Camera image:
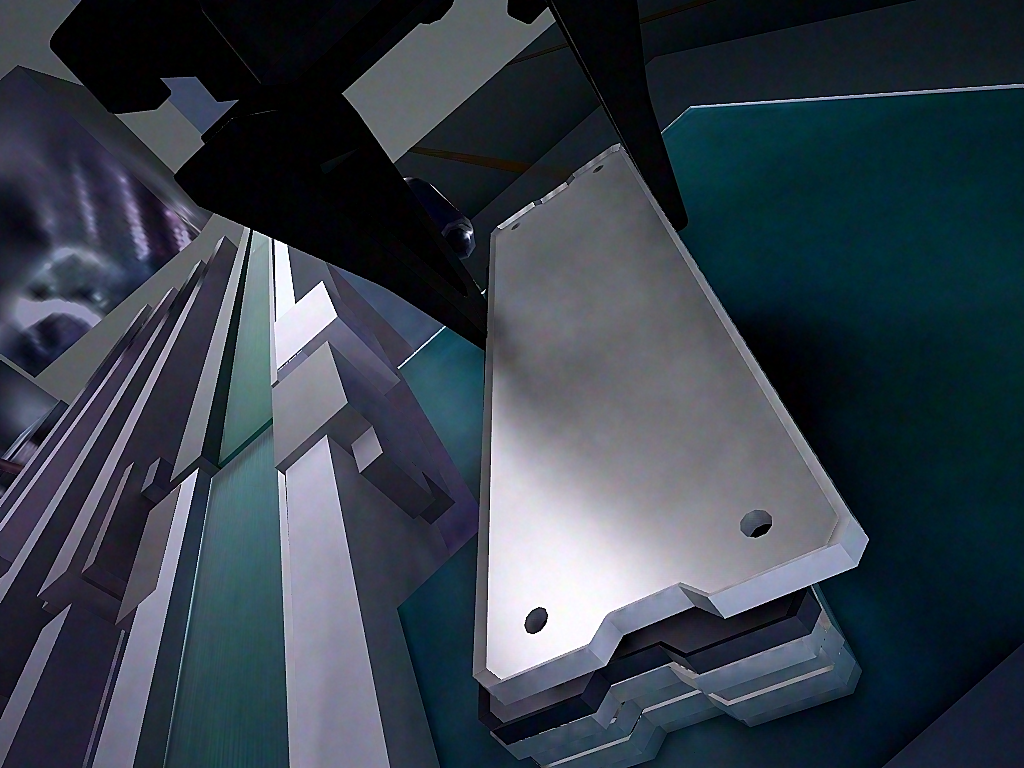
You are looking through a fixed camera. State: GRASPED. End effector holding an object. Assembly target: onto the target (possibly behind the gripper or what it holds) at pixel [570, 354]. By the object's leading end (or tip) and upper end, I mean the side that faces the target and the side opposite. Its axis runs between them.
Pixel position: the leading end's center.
(586, 314)
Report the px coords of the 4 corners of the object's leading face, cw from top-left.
(497, 241), (626, 151), (880, 557), (490, 711)
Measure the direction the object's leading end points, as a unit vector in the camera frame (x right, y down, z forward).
[0.58, 0.67, 0.47]
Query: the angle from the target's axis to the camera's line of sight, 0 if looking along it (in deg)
60
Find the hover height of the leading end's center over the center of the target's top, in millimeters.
9
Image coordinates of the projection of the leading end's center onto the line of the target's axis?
(551, 330)
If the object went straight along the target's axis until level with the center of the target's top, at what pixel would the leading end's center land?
(605, 340)
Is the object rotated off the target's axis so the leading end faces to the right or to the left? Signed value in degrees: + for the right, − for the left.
0
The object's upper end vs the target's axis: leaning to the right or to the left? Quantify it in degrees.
0 degrees
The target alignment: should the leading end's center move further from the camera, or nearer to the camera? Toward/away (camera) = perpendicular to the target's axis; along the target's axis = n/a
Further
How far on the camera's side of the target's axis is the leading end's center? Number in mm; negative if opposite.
4
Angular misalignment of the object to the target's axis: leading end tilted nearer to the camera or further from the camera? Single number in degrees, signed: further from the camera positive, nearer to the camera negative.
-1
